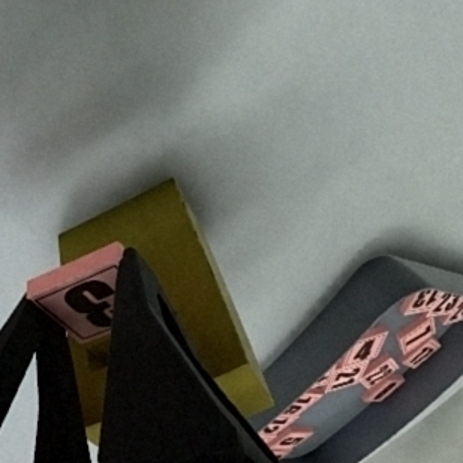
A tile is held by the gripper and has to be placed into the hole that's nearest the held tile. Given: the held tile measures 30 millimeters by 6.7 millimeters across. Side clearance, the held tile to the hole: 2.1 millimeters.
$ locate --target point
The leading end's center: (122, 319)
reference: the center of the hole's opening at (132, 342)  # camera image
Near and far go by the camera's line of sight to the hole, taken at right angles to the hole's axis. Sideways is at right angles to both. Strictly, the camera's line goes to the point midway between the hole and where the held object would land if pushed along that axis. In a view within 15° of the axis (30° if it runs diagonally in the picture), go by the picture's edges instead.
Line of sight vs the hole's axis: 39.9°
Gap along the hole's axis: 17 mm
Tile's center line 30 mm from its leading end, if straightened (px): (73, 263)
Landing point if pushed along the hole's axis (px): (144, 344)
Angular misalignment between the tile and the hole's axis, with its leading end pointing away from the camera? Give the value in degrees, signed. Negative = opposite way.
2.9
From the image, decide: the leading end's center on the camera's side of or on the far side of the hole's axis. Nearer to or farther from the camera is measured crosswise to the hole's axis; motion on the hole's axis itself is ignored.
Camera's side
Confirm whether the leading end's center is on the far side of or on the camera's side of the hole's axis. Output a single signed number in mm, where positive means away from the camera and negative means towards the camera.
-4
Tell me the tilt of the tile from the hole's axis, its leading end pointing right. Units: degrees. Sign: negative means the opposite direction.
3.8
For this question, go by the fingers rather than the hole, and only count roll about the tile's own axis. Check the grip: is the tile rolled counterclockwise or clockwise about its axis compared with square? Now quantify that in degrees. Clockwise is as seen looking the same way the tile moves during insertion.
Counterclockwise, 0.6°
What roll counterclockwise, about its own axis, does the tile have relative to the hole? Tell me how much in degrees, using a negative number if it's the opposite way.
-3.7
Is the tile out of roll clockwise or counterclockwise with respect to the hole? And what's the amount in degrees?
Clockwise, 3.7°
